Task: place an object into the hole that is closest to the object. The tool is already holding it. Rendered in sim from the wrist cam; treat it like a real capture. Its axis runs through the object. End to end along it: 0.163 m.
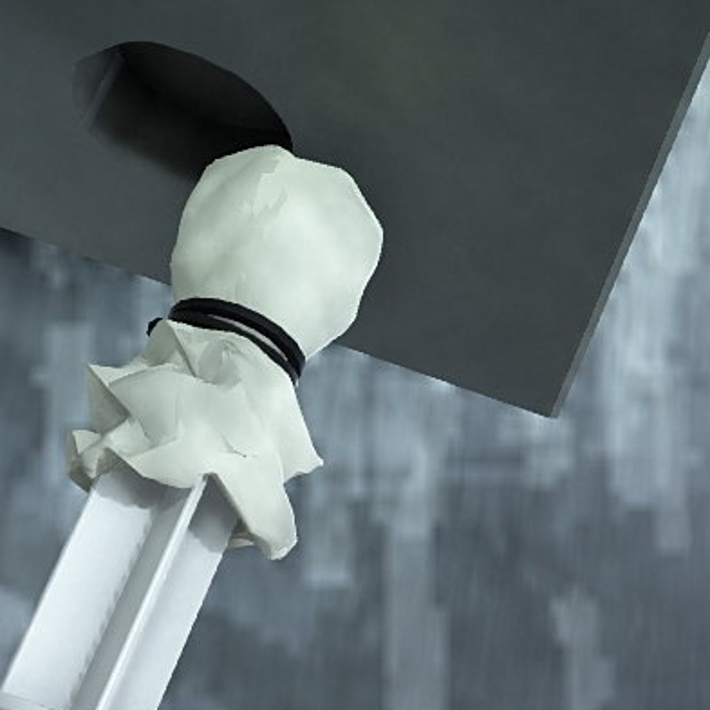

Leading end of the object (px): (312, 177)
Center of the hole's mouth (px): (182, 127)
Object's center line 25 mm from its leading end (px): (215, 397)
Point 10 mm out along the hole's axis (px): (146, 201)
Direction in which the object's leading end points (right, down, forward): [0.37, -0.84, 0.40]
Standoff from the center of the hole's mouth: 5 mm
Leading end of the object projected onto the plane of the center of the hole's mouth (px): (330, 136)
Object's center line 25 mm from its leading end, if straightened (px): (223, 385)
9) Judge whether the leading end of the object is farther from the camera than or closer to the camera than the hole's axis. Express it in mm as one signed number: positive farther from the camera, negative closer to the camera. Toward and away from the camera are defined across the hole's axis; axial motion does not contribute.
-9
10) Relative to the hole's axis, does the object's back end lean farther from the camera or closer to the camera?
Farther
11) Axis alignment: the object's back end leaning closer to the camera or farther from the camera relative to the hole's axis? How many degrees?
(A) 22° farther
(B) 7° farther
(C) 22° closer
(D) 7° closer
B
